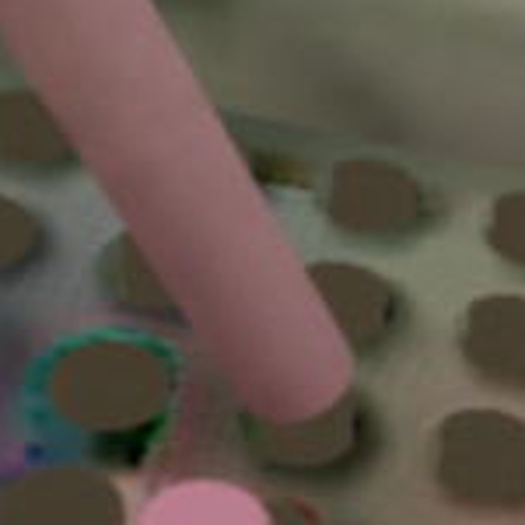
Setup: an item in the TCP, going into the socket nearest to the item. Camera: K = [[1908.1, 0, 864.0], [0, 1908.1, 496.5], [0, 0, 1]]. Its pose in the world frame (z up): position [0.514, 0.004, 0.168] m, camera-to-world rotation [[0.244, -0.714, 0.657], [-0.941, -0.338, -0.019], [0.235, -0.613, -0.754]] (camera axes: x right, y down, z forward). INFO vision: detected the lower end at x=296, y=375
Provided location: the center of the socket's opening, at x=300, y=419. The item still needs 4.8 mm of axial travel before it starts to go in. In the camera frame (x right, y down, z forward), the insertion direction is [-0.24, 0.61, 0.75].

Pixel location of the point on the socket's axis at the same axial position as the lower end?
x=301, y=377

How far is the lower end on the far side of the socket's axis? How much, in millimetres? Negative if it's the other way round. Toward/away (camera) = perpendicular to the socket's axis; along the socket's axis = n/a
0.2

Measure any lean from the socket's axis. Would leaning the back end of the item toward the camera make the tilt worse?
Yes

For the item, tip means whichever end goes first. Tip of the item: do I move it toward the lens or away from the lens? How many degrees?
Toward the lens, 3.3°

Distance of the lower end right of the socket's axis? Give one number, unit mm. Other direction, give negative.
-0.3

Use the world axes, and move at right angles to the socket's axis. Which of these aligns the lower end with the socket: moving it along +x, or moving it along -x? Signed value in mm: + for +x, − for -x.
0.0

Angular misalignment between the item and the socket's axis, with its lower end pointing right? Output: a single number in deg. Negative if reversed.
20.9

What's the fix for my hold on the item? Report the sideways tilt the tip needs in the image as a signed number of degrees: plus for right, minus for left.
-20.9°

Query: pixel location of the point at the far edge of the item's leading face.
x=295, y=329

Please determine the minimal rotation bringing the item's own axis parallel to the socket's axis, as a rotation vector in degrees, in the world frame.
[18, 11, 0]

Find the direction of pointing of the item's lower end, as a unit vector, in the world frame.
[0.19, -0.30, -0.93]

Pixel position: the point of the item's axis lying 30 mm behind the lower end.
x=112, y=76

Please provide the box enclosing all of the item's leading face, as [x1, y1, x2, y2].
[238, 328, 354, 423]

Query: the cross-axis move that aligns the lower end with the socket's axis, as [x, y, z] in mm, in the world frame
[0.0, -0.4, 0.0]
